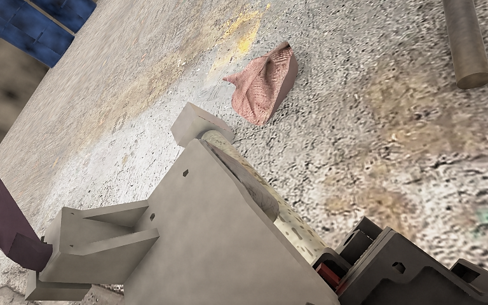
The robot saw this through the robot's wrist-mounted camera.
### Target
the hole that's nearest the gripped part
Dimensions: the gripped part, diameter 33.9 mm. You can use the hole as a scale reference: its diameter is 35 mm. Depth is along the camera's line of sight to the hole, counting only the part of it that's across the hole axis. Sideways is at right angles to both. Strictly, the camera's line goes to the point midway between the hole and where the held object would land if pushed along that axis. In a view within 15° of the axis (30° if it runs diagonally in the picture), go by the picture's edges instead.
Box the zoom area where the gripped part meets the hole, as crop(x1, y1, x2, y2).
crop(180, 80, 280, 180)
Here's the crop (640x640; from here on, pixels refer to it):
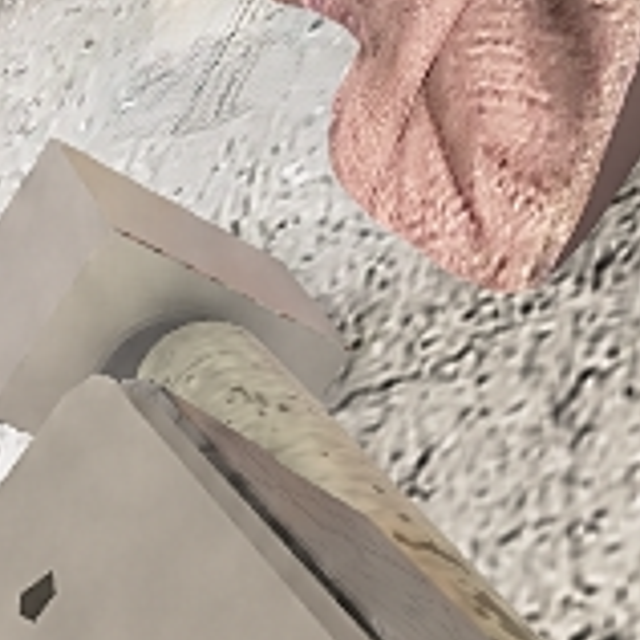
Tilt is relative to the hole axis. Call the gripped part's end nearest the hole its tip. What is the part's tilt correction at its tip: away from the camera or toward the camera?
The tip needs 13° toward the camera.
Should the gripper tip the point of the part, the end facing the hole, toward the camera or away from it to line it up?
Toward the camera
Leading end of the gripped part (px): [206, 391]
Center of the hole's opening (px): [169, 384]
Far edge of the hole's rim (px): [201, 434]
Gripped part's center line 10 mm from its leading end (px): [217, 406]
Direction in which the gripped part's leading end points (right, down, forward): [-0.37, -0.37, 0.85]
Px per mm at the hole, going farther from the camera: 3.4
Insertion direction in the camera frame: [-0.43, -0.55, 0.72]
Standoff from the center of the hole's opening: 11.1 mm
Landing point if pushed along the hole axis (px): [190, 367]
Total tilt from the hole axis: 13 deg
